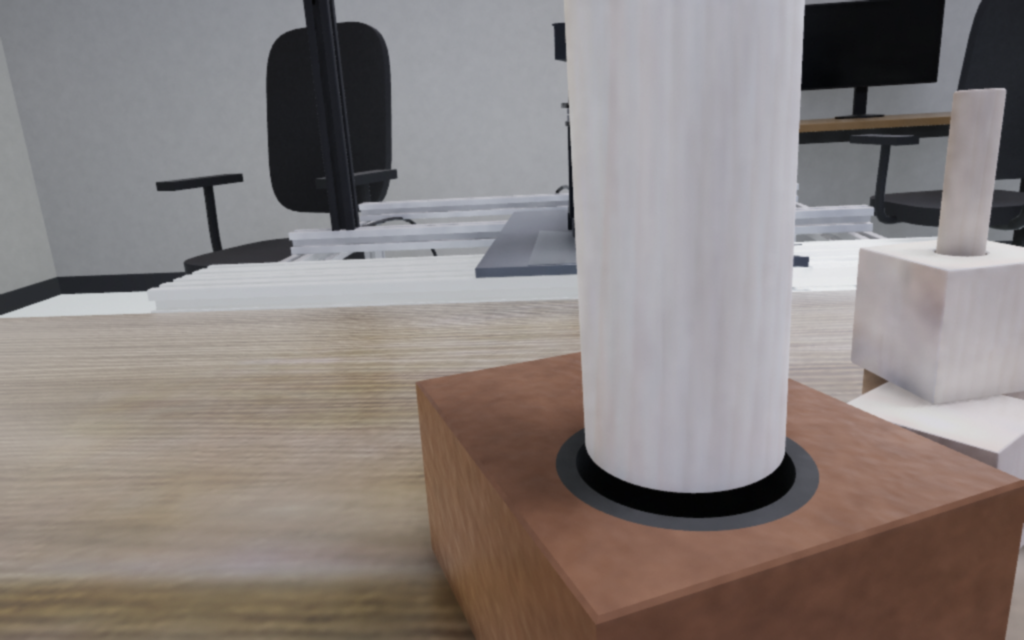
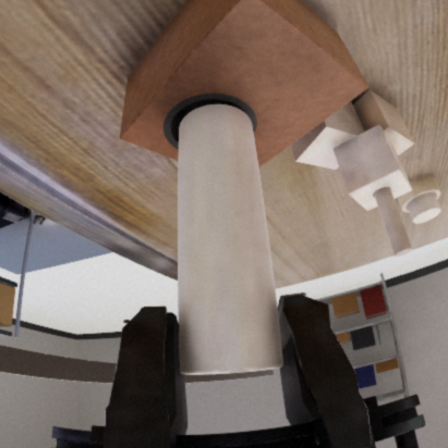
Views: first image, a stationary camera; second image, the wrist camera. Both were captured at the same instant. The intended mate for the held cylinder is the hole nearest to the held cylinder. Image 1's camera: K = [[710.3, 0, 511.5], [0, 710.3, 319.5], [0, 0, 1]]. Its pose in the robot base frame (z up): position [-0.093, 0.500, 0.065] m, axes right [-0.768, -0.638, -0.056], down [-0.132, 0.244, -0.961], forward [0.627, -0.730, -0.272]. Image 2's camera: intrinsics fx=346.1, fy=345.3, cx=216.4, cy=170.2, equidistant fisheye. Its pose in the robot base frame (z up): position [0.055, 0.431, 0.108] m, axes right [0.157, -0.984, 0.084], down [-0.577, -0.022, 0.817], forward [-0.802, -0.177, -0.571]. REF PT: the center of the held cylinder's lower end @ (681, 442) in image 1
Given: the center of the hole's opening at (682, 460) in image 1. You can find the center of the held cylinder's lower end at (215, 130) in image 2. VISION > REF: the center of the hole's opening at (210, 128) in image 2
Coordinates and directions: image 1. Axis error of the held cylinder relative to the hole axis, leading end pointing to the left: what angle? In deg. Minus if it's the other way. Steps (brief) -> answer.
Leading end at (681, 442)
50 mm back along its center line: (681, 103)
If it were straight, that would be at (685, 103)
The difference has a component of 3.3 px to the left
At about 7.7 px/mm, that's 3.3 / 7.7 = 0.4 mm
Its rear end leans asin(0.4 / 50) = 0° that way
Answer: 0

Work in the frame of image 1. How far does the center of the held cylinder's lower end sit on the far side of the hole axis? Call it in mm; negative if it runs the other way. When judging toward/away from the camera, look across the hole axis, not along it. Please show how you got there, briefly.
Image 1: leading end at (681, 442), hole at (682, 460)
Image 2: leading end at (215, 130), hole at (210, 128)
Let g be the gap along the axis, d the offset away from image 1's camera, and s the offset to the right in image 1
s ≈ 0.0 mm
In image 1 it looks 2.7 mm out along the axis: 0.89 g + 0.45 d = 2.7
In image 2 it looks 2.1 mm across the axis (right is positive): 0.97 d + 0.25 s = 2.1
Solving: g = 1.9 mm, d = 2.2 mm
Answer: +2.2

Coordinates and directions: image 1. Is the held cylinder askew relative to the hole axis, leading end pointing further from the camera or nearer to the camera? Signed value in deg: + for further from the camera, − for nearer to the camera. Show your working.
If it were straight, the held cylinder would be seen about 64° from end-on
It's seen about 63° from end-on
Its rear end leans 64 - 63 = 1° nearer to the camera, so its leading end points further from the camera
Answer: +1
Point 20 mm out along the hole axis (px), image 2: (214, 167)
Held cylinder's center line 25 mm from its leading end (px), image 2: (219, 182)
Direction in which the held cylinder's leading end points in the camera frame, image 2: [-0.06, -0.82, 0.57]
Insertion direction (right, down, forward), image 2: [-0.08, -0.82, 0.57]
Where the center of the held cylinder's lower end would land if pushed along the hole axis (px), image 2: (215, 126)
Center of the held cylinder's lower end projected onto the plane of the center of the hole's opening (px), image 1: (681, 454)
